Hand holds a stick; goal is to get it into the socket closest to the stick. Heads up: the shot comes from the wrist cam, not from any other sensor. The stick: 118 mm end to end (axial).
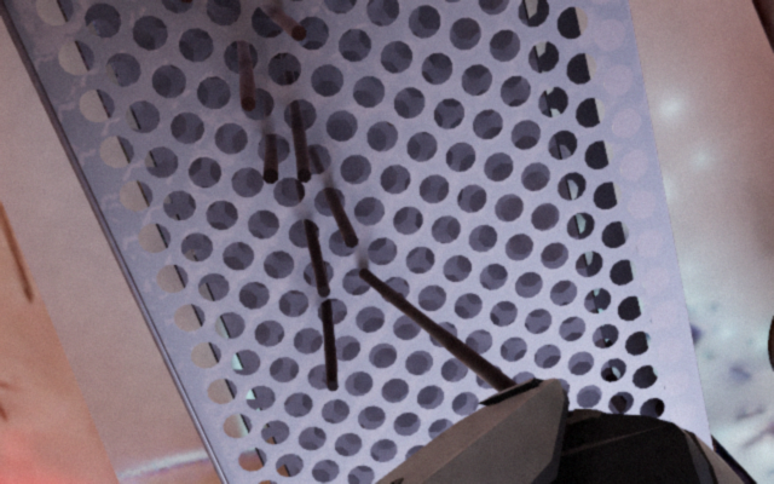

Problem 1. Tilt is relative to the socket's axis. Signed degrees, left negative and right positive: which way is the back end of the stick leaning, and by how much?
+9°
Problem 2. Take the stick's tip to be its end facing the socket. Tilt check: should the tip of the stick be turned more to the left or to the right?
right
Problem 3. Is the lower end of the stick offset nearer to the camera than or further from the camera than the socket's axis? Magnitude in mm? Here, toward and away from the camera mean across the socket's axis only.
Nearer, 2 mm
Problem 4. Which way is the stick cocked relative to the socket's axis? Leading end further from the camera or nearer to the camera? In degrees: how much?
Further, 9°
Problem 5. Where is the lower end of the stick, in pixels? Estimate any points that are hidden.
(364, 274)
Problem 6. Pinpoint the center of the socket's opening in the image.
(357, 281)
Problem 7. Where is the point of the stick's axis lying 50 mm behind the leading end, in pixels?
(419, 317)
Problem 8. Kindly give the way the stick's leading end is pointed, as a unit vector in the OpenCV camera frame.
[-0.26, -0.15, 0.95]
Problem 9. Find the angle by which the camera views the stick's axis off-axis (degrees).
17°
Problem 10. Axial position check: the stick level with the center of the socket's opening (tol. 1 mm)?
Yes
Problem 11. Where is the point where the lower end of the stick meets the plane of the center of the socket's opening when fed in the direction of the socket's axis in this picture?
(364, 272)
